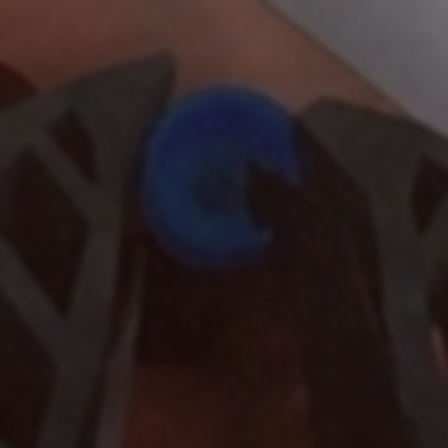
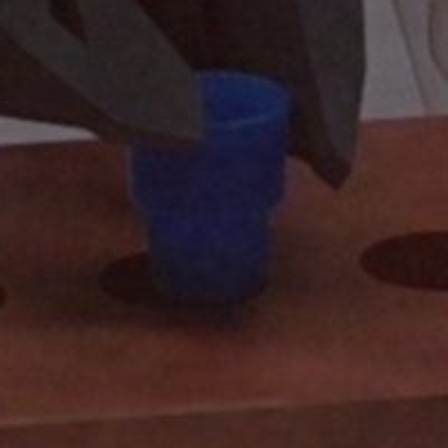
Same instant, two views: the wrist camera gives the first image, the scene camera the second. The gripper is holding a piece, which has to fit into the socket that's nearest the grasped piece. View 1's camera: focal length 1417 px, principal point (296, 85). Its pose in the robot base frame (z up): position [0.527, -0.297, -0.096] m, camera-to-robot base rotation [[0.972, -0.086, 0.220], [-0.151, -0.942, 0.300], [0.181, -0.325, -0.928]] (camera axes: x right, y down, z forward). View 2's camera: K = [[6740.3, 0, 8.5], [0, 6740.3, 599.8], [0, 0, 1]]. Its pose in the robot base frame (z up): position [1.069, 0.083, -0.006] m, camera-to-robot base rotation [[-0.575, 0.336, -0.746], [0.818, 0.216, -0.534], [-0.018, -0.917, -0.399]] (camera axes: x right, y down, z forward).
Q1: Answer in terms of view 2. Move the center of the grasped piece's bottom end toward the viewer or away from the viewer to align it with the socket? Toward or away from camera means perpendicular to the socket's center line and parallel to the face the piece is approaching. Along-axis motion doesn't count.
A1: away

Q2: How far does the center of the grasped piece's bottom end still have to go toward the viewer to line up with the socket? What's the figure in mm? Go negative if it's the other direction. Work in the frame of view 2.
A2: -8.0

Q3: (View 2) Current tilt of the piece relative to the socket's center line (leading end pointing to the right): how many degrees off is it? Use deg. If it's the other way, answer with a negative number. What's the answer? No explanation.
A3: 0

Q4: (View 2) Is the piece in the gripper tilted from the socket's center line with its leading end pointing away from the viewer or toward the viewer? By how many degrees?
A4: 1° away

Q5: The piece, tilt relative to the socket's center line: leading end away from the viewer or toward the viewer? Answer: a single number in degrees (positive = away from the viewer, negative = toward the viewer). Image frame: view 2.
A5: 1

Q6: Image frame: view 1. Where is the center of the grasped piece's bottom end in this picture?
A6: (204, 217)

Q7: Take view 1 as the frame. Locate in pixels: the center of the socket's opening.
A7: (161, 286)

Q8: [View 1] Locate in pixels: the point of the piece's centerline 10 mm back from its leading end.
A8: (216, 193)

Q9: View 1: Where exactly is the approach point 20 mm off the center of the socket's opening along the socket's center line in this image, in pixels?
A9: (180, 245)

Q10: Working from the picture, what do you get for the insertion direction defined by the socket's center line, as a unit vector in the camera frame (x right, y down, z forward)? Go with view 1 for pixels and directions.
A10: [-0.18, 0.32, 0.93]

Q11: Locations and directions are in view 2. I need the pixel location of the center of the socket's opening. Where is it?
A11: (183, 278)

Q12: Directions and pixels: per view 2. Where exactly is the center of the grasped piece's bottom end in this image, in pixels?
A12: (208, 285)

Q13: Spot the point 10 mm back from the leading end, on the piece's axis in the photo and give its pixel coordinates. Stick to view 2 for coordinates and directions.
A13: (208, 190)

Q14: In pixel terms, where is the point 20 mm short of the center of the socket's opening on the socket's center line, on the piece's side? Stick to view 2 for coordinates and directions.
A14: (182, 89)

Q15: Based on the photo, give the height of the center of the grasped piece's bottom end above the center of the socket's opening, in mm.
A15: 2.3

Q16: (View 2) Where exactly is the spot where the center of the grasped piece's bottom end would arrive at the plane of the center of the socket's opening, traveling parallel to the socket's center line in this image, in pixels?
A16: (208, 307)

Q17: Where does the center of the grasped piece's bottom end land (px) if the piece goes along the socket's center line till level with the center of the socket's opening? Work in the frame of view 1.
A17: (201, 222)
